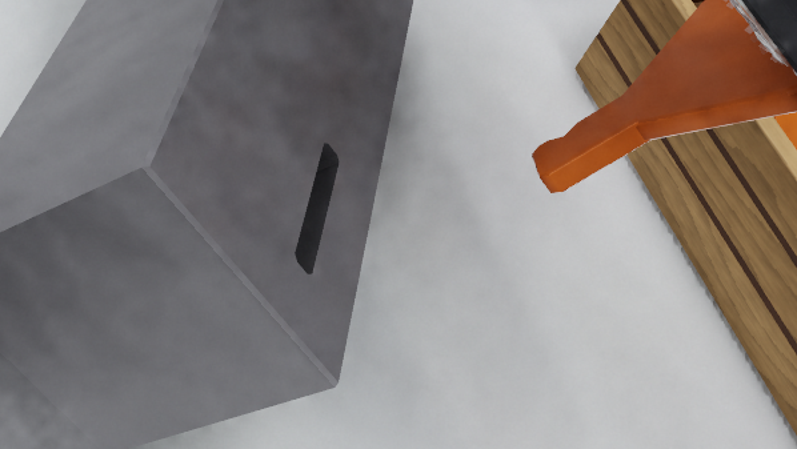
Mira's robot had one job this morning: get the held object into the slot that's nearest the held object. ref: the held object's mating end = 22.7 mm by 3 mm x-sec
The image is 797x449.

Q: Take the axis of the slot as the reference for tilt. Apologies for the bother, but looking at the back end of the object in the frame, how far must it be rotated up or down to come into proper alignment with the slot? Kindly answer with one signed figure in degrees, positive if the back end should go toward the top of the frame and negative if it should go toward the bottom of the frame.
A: -10°
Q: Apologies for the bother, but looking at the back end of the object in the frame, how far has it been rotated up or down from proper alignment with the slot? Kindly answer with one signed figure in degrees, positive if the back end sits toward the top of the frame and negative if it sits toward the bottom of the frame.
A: +10°
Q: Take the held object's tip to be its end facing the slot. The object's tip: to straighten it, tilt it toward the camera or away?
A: Away, by 12°.
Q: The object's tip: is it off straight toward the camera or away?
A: Toward, by 12°.
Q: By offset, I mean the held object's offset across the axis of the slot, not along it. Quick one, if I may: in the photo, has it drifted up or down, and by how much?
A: Down, 6 mm
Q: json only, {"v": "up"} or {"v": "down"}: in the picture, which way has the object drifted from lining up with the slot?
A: {"v": "down"}
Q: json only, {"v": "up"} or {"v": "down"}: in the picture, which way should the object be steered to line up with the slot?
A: {"v": "up"}
